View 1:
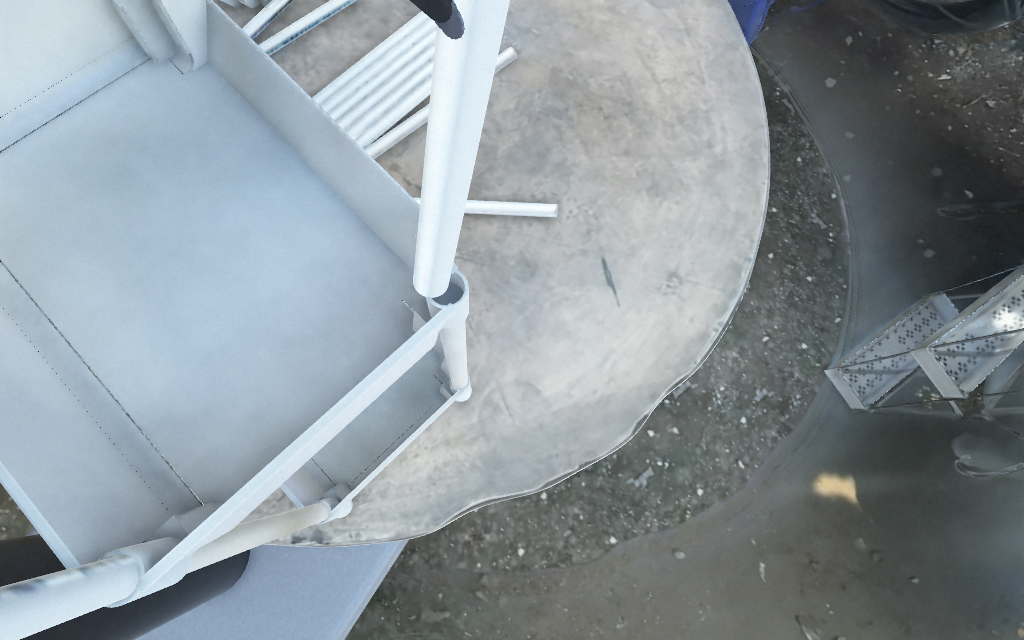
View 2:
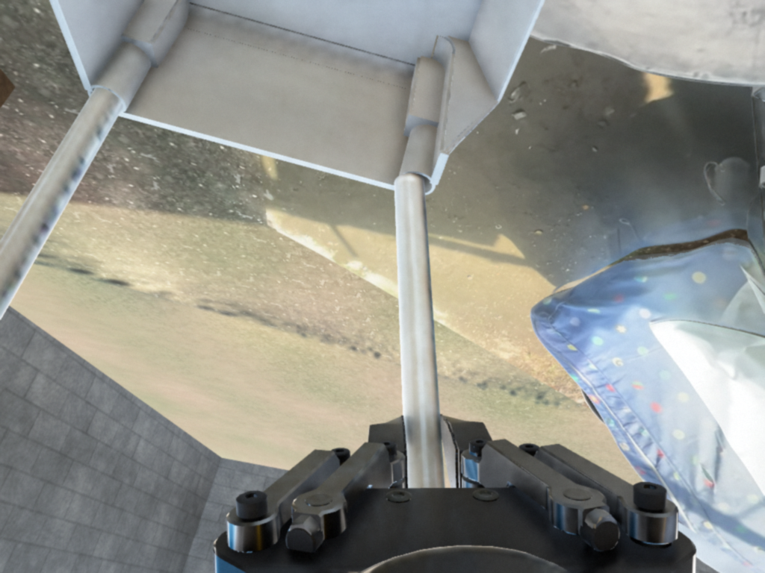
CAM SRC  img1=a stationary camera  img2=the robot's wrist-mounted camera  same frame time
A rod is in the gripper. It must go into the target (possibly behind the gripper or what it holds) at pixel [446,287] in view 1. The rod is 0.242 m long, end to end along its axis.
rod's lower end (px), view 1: (430, 282)
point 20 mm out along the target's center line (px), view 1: (443, 270)
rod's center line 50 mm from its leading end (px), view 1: (442, 204)
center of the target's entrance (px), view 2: (416, 183)
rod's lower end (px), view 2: (409, 182)
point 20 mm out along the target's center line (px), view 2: (408, 217)
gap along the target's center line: 3.9 mm
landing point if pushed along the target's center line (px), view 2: (410, 175)
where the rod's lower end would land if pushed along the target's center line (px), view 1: (431, 285)
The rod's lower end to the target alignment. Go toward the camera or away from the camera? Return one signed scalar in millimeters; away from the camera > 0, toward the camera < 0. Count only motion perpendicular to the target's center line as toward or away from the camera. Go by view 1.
-2.0
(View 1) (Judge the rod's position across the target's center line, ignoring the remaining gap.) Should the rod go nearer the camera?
Yes
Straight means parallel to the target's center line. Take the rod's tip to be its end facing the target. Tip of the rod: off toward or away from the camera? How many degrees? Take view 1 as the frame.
Toward, 9°
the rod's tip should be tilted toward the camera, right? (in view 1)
no
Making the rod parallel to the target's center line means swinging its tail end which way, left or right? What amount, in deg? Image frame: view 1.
left, 10°
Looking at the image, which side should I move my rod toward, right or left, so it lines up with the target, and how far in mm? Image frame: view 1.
Right, 5.8 mm
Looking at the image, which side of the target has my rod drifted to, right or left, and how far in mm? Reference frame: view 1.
Left, 5.8 mm
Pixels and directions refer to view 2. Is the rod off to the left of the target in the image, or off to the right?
It's off to the left.
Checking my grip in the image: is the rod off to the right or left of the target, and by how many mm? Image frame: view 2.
Left, 3.6 mm
